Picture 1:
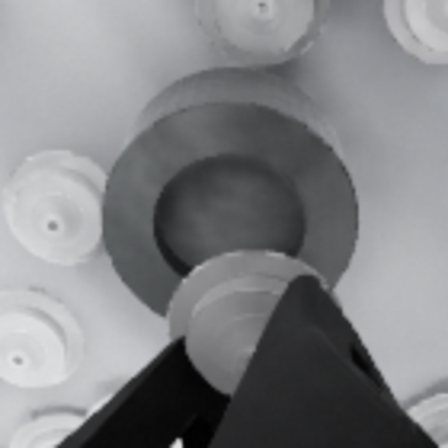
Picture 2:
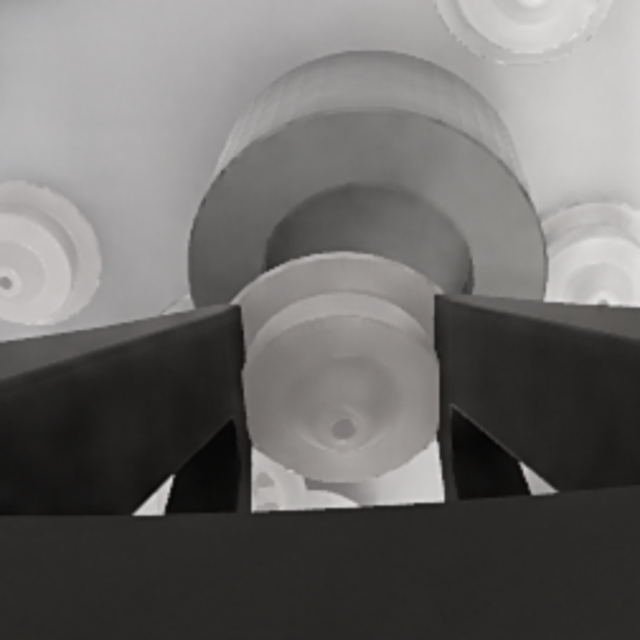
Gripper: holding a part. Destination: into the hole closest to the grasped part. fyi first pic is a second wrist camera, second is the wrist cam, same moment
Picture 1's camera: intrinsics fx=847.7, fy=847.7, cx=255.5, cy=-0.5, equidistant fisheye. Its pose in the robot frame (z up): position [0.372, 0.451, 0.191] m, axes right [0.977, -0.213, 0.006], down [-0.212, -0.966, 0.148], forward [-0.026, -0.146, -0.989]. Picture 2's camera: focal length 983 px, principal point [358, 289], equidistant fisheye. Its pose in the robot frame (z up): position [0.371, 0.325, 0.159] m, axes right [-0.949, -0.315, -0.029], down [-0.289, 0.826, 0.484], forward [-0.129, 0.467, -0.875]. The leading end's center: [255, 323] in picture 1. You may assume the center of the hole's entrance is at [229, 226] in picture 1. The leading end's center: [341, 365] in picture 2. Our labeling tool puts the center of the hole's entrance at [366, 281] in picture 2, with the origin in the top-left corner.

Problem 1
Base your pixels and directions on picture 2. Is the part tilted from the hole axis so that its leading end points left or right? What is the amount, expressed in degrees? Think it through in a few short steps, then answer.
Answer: Leading end at [341, 365]
10 mm back along its center line: [343, 420]
If it were straight, that would be at [336, 420]
The difference has a component of 6.2 px right
At about 10.08 px/mm, that's 6.2 / 10.08 = 0.6 mm
Its rear end leans asin(0.6 / 10) = 3° that way, so its leading end points left
=> 3° left
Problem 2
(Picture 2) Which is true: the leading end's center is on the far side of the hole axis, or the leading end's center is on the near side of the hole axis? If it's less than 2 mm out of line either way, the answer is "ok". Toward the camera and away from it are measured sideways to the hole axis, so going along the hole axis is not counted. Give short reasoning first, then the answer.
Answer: Picture 2: leading end at [341, 365], hole at [366, 281]
Picture 1: leading end at [255, 323], hole at [229, 226]
Let g be the gap along the axis, d the offset away from picture 2's camera, and s the offset to the right in picture 2
s ≈ -2.5 mm
In picture 2 it looks 9.1 mm out along the axis: 0.48 g + 0.88 d + 0.02 s = 9.1
In picture 1 it looks 15.6 mm out along the axis: 0.4 g - 0.78 d + 0.47 s = 15.6
Solving: g = 30.1 mm, d = -6.0 mm
=> near side
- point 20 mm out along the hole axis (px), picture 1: [226, 273]
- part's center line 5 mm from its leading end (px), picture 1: [254, 339]
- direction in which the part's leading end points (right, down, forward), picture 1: [0.04, -0.19, 0.98]
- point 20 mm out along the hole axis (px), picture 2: [363, 361]
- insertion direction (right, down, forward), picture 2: [0.03, -0.48, 0.87]
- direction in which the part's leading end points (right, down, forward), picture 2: [-0.03, -0.48, 0.88]
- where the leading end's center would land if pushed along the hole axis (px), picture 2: [351, 242]
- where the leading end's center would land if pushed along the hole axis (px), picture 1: [254, 245]
